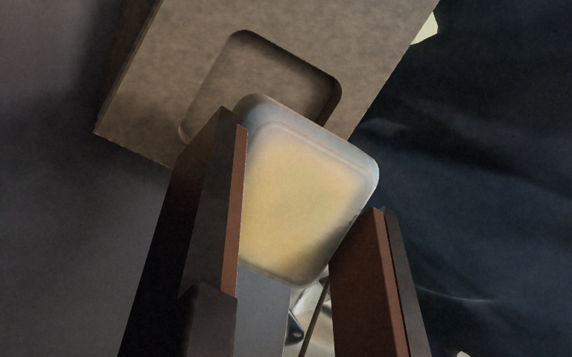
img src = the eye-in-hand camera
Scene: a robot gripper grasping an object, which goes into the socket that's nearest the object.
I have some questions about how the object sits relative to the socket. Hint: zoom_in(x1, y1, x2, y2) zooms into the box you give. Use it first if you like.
zoom_in(90, 0, 440, 350)
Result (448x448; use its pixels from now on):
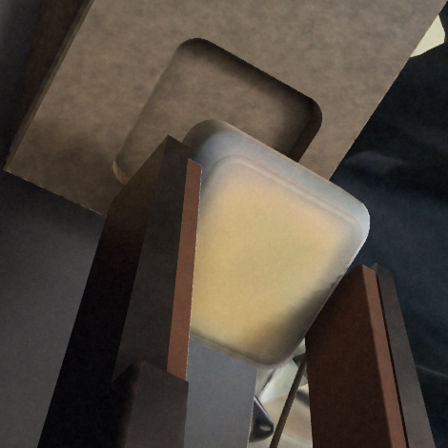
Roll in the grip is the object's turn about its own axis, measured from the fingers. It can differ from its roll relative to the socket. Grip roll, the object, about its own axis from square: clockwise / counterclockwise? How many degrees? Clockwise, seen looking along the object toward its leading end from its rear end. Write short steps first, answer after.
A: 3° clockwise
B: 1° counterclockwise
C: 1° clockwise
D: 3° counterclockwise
Across its leading end, its midline runs from [183, 320] to [283, 154]
Square in the fingers, that would run from [180, 318] to [287, 156]
So it's rolled about 3° counterclockwise
Answer: D
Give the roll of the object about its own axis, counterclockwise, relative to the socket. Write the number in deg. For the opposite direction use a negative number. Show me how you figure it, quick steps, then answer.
Across its leading end, its midline runs from [183, 320] to [283, 154]
Matched to the socket, that would run from [187, 321] to [280, 152]
So it's rolled about 2° clockwise
Answer: -2
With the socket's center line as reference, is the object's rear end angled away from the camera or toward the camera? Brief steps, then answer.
Leading end at [233, 238]
10 mm back along its center line: [248, 258]
If it were straight, that would be at [241, 265]
The difference has a component of 4.0 px toward the camera
At about 5.39 px/mm, that's 4.0 / 5.39 = 0.7 mm
Its rear end leans asin(0.7 / 10) = 4° that way, so its leading end points away from the camera
Answer: toward
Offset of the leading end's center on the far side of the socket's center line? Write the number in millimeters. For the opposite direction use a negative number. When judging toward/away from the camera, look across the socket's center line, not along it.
4.0
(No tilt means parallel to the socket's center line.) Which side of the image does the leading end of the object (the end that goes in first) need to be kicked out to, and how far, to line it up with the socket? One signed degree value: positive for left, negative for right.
-8°
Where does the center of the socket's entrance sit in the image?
[218, 142]
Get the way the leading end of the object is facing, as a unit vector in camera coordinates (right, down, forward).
[-0.27, -0.31, 0.91]
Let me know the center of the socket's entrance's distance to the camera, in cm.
16.9 cm
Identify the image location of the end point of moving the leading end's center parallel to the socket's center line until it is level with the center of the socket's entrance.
[209, 164]
